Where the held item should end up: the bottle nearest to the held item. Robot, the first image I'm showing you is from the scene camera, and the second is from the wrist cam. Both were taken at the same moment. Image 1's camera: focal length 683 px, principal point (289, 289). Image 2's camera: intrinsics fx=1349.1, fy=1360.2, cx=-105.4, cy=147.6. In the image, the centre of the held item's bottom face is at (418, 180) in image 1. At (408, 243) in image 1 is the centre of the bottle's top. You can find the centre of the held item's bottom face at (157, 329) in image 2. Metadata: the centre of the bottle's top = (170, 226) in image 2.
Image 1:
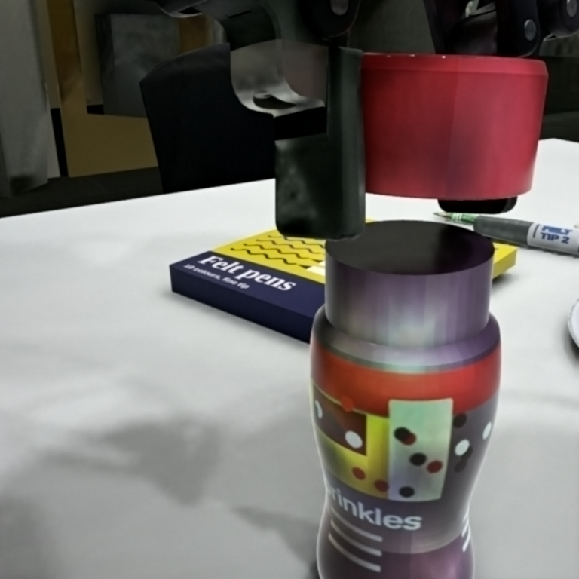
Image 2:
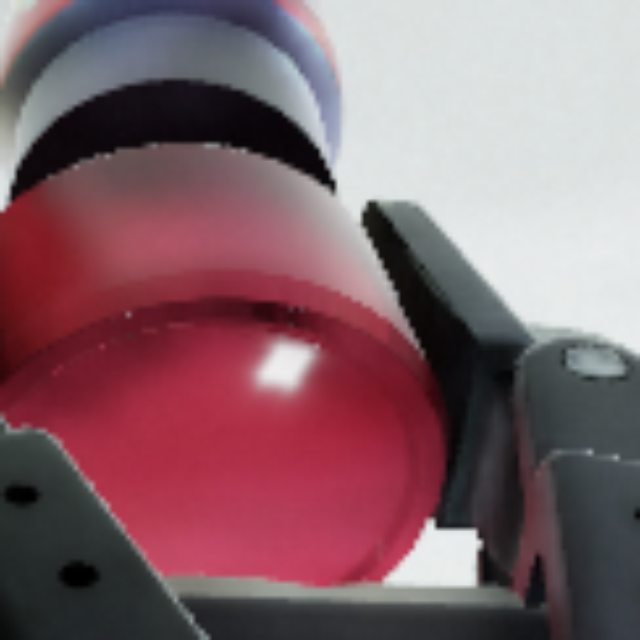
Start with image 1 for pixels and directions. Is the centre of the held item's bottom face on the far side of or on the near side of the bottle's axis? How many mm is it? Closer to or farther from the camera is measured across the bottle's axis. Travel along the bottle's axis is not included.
near side, 3.5 mm

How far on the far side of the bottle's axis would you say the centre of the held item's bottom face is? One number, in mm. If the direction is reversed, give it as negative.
-3.5

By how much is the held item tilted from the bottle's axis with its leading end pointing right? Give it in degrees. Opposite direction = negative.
-2

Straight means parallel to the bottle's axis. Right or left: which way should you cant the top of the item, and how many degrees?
Left, 2 degrees

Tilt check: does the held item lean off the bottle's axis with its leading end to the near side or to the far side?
near side

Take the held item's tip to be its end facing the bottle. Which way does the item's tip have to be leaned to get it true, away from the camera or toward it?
Away
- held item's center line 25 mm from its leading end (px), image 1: (428, 68)
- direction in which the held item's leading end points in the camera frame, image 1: [-0.03, 0.95, 0.30]
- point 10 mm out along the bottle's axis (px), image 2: (173, 273)
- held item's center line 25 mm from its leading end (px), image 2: (188, 480)
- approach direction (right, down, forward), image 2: [0.14, -0.52, 0.85]
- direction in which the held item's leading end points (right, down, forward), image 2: [0.04, -0.50, 0.87]
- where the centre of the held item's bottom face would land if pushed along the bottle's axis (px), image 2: (154, 247)
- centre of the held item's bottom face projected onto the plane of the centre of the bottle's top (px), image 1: (415, 248)
